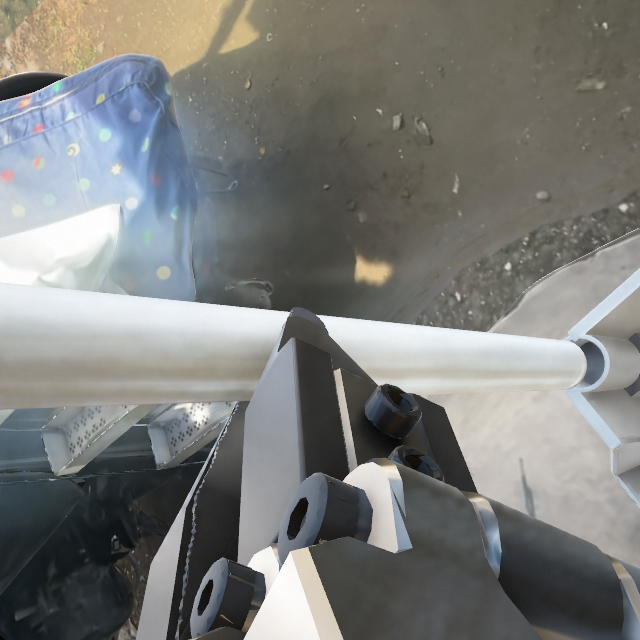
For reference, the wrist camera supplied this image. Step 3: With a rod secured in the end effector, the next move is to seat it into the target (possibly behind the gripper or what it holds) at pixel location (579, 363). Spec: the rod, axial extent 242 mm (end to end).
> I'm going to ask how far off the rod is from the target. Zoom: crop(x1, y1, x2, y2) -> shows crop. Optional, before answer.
crop(440, 270, 640, 470)
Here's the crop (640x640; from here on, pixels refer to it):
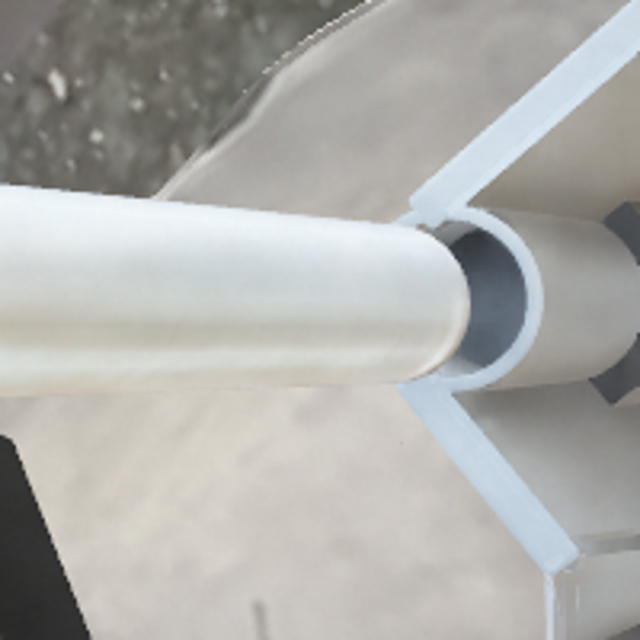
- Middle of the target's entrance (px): [446, 297]
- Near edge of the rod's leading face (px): [472, 303]
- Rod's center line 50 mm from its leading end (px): [124, 294]
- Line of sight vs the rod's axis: 22 deg
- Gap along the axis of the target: 18.2 mm
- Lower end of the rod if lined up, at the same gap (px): [369, 298]
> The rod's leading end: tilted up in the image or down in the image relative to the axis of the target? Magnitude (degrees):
Down, 1 deg
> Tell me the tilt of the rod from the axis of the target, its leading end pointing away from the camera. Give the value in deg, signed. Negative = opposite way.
1
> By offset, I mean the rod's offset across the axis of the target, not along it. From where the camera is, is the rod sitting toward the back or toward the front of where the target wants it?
front
